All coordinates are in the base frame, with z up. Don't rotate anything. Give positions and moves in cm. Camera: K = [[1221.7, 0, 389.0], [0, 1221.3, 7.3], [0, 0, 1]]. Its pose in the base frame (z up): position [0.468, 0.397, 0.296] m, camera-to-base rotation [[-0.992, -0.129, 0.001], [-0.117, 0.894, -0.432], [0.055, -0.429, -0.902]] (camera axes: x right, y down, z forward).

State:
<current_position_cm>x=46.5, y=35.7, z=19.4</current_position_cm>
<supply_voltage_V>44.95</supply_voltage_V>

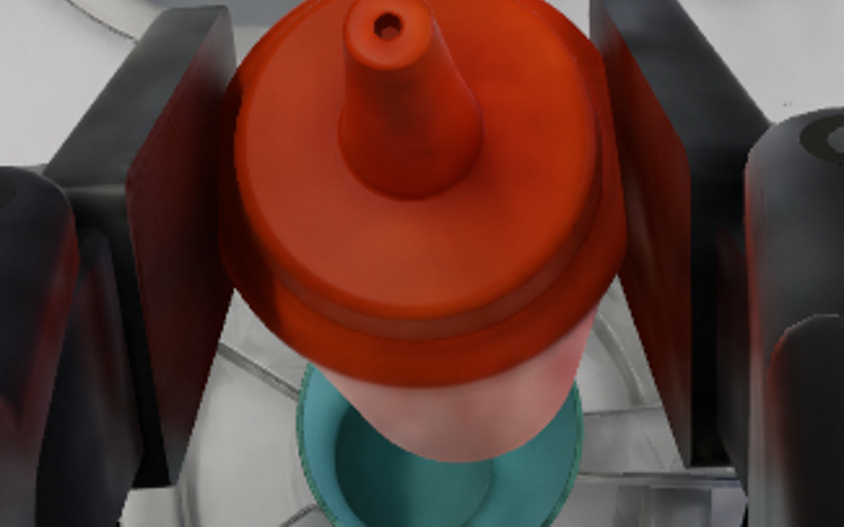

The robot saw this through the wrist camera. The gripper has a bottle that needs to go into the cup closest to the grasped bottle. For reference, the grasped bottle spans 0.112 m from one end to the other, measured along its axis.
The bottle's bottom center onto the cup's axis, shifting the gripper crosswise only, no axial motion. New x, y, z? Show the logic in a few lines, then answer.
Now at x=46.5, y=35.7, z=19.4
Move by x=-0.2, y=0.7, z=0.0
x: 46.5 - 0.2 = 46.3
y: 35.7 + 0.7 = 36.4
z: 19.4 + 0.0 = 19.4
Answer: x=46.3, y=36.4, z=19.4
